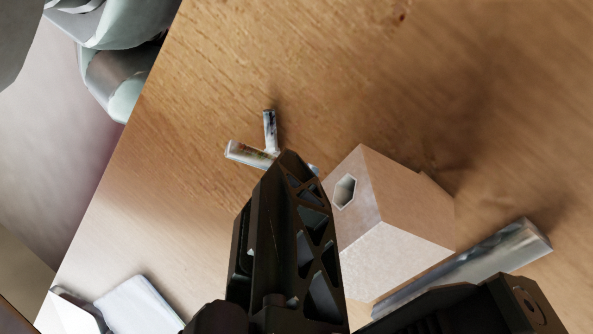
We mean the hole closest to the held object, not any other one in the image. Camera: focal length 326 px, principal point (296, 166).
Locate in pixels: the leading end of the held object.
(312, 177)

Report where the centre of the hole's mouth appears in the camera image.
(344, 191)

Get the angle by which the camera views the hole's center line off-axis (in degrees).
57°

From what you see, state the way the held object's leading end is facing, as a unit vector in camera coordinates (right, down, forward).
[0.83, 0.29, 0.48]

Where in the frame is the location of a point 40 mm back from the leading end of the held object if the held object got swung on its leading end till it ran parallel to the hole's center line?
(230, 140)

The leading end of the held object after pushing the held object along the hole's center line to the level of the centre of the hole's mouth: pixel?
(346, 192)

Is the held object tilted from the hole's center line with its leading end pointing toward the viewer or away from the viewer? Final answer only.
away

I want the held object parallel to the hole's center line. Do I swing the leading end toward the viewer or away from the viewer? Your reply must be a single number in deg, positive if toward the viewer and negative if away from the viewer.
5

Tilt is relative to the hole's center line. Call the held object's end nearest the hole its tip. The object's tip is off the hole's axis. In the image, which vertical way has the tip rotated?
Up

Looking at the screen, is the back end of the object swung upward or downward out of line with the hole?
downward
